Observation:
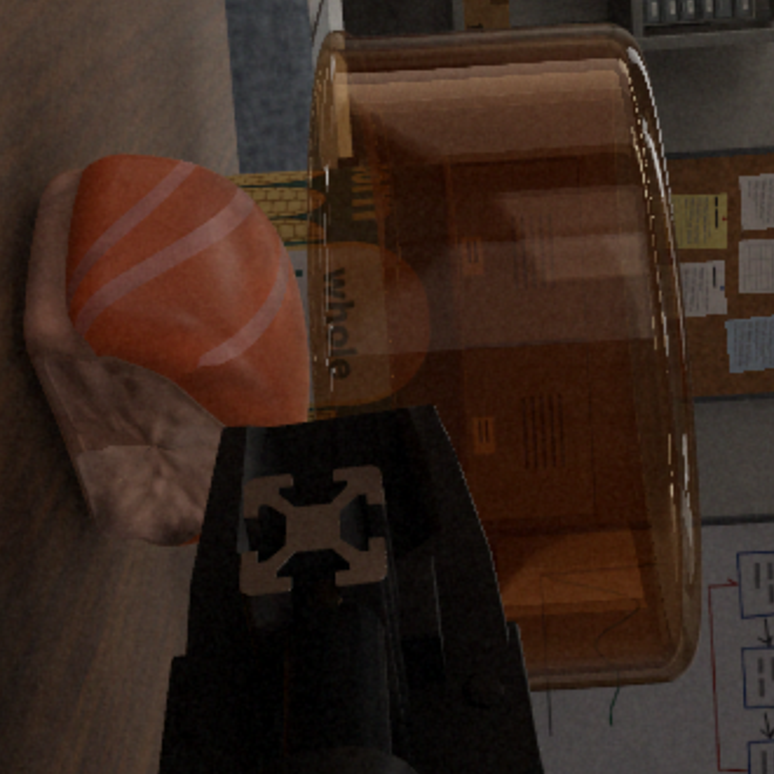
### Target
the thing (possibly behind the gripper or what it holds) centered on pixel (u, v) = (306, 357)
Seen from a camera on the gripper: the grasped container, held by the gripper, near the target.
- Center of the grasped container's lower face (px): (357, 357)
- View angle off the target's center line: 86.4°
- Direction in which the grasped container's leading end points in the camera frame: [-0.99, 0.08, 0.12]
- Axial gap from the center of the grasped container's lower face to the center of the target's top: 7 mm
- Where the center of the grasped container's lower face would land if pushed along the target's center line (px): (305, 360)

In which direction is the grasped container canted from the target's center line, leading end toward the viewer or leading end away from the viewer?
Away

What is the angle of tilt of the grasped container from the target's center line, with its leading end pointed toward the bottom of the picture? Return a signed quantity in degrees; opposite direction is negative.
-0.2

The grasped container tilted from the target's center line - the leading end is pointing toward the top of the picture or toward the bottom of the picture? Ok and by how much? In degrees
0.2° up

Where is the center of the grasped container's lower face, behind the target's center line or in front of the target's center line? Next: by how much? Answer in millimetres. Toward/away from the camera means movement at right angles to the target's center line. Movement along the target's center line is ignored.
Hard to tell from this view: somewhere between 15 mm in front and 6 mm behind. I'd look again from closer, or from another side.

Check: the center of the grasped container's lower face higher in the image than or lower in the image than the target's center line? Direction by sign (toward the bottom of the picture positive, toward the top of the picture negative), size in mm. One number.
0
